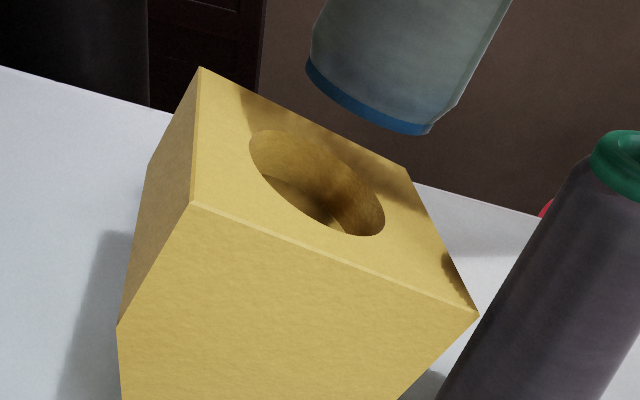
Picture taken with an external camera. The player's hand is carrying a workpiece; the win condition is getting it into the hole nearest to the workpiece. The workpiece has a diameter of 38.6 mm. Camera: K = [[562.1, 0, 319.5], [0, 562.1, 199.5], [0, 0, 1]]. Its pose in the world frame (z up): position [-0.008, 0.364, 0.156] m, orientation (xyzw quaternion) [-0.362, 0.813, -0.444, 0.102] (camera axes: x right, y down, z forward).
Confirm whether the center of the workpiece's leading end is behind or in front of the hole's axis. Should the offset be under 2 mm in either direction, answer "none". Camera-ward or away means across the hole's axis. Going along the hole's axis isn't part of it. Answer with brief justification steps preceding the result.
Leading end at (368, 95), hole at (319, 180)
Gap along the axis ≈ 24.8 mm
Pushed straight in, it lands at (316, 171)
Its miss has a component of 4.6 px away from the viewer
Scale that way ≈ 1.51 px/mm
Offset = 4.6 / 1.51 = 3.0 mm
So: behind
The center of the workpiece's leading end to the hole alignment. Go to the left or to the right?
right
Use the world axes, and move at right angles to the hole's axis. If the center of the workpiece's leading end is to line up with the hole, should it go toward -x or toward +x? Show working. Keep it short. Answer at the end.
Move to the right ≈ 2.0 mm, along [-0.86, -0.38, -0.34]
Move away from the viewer ≈ -3.1 mm, along [0.46, -0.86, -0.21]
x: 2.0 × -0.86 + -3.1 × 0.46 = -3.1 mm
So: -x
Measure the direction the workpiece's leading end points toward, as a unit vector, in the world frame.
[0.15, 0.24, -0.96]
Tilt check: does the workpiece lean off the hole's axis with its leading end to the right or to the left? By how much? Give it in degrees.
right, 6°
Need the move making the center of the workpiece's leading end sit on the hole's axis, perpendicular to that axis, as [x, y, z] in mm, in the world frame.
[-3.1, 1.9, -0.1]
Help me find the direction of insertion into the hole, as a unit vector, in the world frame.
[0.22, 0.34, -0.92]
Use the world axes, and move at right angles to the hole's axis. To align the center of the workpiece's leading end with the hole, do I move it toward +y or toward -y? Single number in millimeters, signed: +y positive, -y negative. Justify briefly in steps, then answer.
Move to the right ≈ 2.0 mm, along [-0.86, -0.38, -0.34]
Move away from the viewer ≈ -3.1 mm, along [0.46, -0.86, -0.21]
y: 2.0 × -0.38 + -3.1 × -0.86 = 1.9 mm
So: 1.9
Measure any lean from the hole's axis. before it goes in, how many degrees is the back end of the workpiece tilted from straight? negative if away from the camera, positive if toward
+3°
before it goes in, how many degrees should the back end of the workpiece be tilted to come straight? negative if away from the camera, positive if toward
-3°
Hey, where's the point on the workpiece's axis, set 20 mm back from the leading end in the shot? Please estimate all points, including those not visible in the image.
(409, 20)
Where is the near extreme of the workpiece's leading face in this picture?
(355, 114)
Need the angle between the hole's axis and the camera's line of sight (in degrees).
67°
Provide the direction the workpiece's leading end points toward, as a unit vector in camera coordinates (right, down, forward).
[-0.42, 0.77, 0.47]
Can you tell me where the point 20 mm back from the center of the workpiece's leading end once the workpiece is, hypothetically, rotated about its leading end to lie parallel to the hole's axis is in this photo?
(417, 24)
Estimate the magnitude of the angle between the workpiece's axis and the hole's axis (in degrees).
7°
